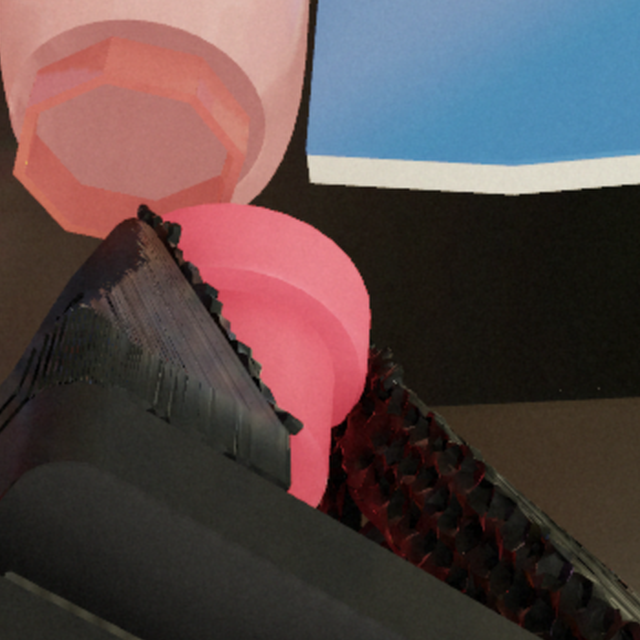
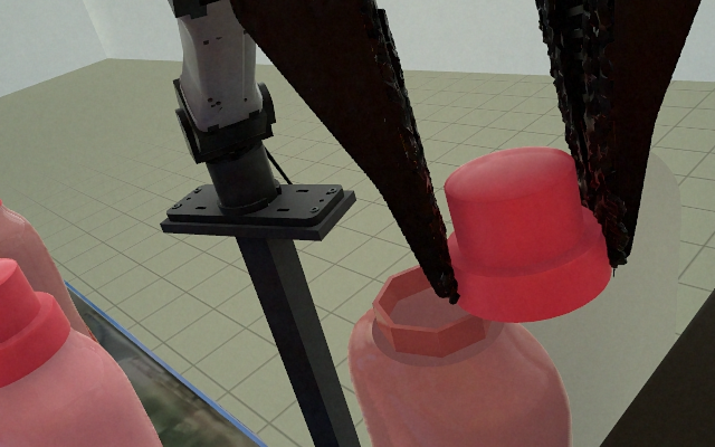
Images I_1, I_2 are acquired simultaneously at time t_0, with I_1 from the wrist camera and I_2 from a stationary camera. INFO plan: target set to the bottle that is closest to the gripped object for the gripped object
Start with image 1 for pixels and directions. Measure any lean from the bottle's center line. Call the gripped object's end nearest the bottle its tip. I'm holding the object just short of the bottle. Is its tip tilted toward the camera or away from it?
Away from the camera.
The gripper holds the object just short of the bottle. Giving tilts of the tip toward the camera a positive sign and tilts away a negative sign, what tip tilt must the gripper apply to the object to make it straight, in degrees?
+5°
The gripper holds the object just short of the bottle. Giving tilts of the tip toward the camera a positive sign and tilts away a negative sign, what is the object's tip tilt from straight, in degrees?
-5°
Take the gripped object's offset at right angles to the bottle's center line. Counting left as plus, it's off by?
-17.0 mm
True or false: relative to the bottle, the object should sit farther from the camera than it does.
False
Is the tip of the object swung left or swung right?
It's swung right.
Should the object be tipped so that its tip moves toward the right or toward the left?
Its tip should move toward the left.
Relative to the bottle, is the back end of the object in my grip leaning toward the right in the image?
No
